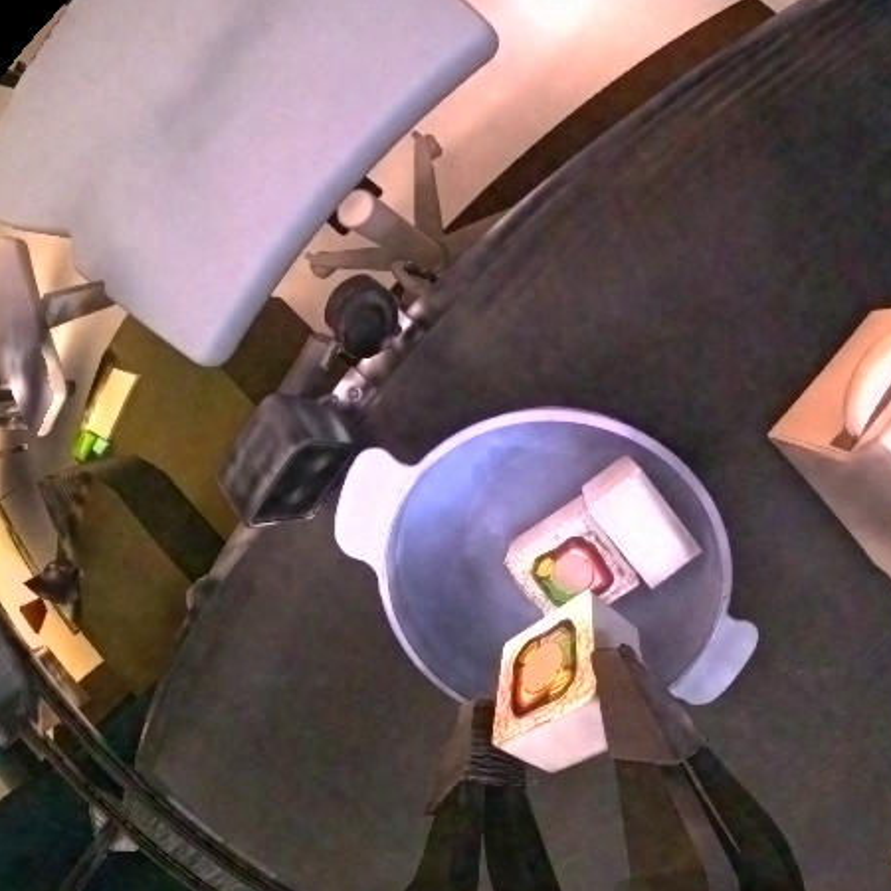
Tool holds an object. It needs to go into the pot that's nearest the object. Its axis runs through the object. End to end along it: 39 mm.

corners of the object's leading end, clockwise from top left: (504, 643), (590, 586), (636, 624), (551, 674)
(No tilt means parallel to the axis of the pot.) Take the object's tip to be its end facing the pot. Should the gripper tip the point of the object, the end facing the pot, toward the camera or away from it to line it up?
Away from it
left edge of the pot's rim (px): (385, 585)
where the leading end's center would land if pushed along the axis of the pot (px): (569, 618)
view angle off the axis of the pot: 28°
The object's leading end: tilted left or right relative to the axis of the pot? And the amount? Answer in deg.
1° left
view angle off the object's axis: 47°
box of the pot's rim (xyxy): [388, 420, 721, 724]
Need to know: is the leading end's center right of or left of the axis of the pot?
right
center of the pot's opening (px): (553, 596)
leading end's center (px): (568, 635)
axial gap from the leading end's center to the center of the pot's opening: 10.4 mm
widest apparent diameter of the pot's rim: 336 px
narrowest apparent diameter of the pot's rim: 301 px
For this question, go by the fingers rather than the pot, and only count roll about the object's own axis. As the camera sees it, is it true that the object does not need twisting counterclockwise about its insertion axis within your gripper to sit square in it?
Yes
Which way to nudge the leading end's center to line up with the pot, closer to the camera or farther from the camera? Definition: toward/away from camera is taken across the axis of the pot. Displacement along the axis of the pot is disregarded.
closer
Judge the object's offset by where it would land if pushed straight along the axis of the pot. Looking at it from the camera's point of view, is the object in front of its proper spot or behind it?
behind
